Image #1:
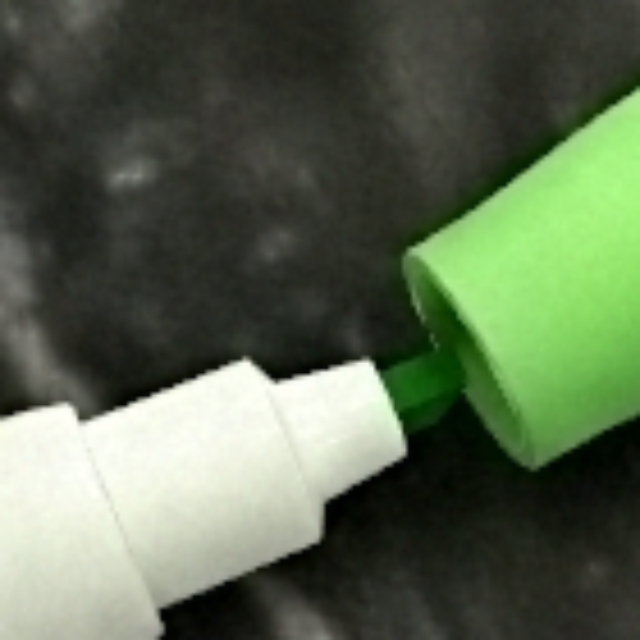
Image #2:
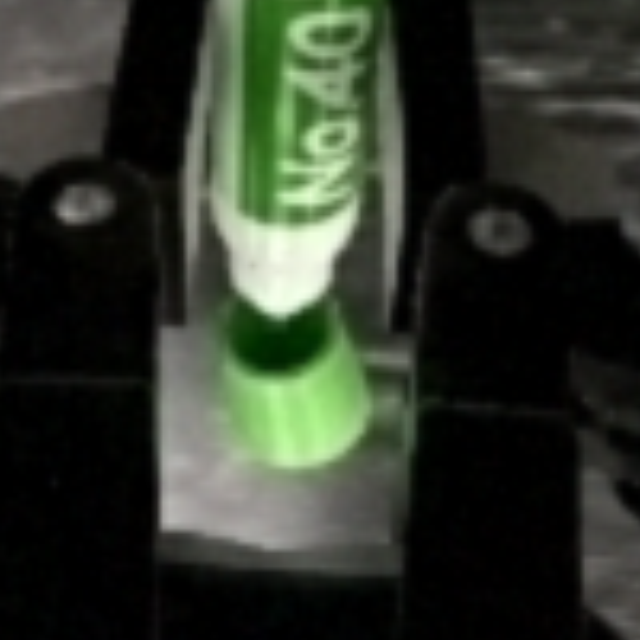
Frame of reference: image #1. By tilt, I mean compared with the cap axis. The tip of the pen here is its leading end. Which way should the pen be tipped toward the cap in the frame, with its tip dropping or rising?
rising

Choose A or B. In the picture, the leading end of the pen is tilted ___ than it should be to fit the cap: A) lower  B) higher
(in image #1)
A

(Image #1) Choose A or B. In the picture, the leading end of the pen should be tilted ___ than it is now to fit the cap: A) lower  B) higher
B

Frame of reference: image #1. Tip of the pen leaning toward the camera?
Yes

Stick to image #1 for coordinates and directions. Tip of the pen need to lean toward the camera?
No
